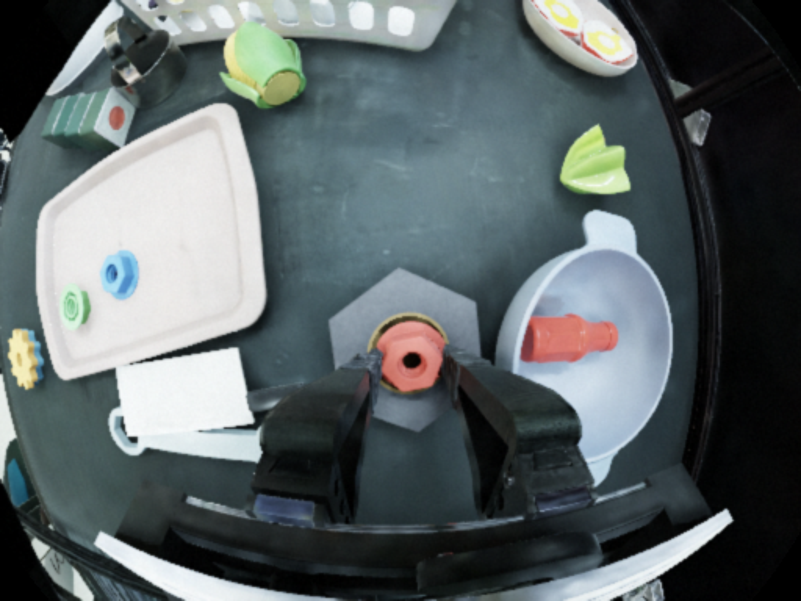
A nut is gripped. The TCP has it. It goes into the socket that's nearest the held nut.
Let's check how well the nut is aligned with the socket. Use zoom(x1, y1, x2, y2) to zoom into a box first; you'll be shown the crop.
zoom(360, 250, 520, 410)
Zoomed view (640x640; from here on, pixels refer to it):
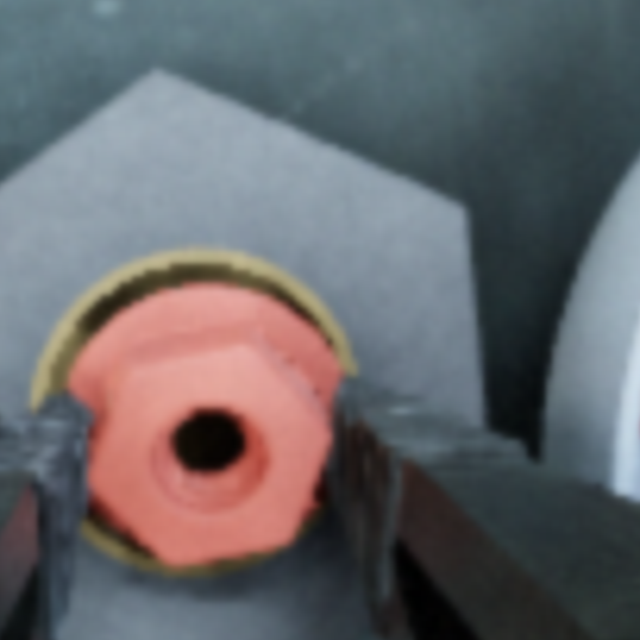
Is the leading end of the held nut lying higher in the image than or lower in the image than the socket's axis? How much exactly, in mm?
0 mm
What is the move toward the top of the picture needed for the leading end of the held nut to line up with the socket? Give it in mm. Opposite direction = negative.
0
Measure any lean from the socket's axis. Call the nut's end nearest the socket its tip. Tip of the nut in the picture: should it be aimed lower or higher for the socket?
lower
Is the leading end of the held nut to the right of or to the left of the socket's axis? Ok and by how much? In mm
0 mm
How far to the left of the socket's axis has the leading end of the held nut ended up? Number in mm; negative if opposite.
0
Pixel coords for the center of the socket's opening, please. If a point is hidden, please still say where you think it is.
(198, 416)
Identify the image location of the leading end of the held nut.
(206, 423)
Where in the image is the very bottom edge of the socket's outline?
(197, 563)
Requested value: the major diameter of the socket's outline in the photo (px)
306
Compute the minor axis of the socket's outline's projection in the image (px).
296
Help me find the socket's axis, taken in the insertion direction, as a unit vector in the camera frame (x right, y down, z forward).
[-0.11, -0.01, 0.99]
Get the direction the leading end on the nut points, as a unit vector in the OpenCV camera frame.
[0.01, -0.16, 0.99]
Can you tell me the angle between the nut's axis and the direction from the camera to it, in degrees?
19
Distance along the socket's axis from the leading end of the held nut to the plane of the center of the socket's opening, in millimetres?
Hard to tell when looking along the axis: roughly 0 to 15 mm. A side view would help.
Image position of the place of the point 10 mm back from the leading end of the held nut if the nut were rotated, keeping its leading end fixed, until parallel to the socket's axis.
(219, 439)
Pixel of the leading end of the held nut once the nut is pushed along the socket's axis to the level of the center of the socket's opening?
(200, 414)
